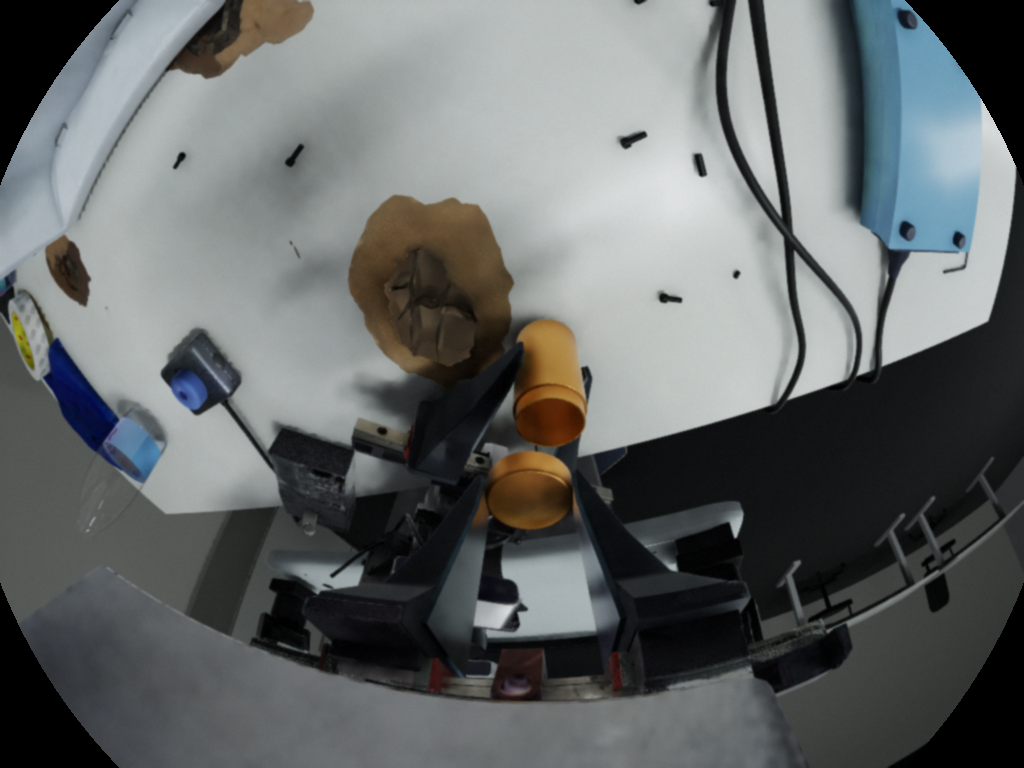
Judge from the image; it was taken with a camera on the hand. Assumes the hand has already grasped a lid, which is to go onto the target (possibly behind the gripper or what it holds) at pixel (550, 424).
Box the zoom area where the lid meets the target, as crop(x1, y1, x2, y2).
crop(440, 400, 630, 590)
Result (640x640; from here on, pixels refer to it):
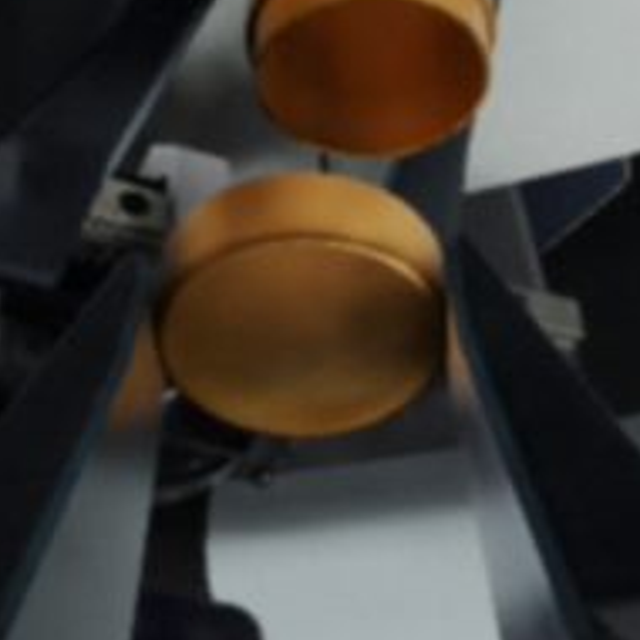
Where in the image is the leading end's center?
[301, 283]
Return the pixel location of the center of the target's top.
[373, 81]
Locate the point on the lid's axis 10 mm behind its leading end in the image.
[301, 344]
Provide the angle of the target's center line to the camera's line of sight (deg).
46°
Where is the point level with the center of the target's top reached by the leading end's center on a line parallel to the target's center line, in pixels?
[303, 108]
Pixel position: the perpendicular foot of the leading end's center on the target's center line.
[381, 257]
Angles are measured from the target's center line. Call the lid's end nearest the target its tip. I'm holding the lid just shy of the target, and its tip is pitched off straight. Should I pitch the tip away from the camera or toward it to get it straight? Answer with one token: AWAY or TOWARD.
TOWARD
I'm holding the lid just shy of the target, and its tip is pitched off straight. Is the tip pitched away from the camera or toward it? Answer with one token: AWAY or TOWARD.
AWAY
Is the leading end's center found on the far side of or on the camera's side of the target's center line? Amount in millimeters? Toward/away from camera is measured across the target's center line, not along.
far side, 4.8 mm
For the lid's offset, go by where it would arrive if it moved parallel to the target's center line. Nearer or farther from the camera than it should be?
farther
